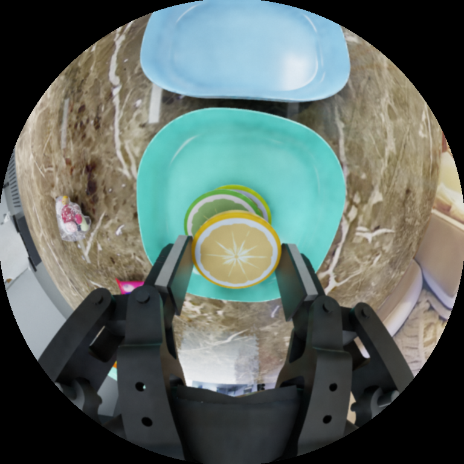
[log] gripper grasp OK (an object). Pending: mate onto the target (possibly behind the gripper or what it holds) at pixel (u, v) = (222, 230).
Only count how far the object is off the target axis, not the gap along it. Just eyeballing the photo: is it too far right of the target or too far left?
It's too far right.

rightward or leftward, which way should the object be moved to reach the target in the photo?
leftward

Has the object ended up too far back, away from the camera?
Yes
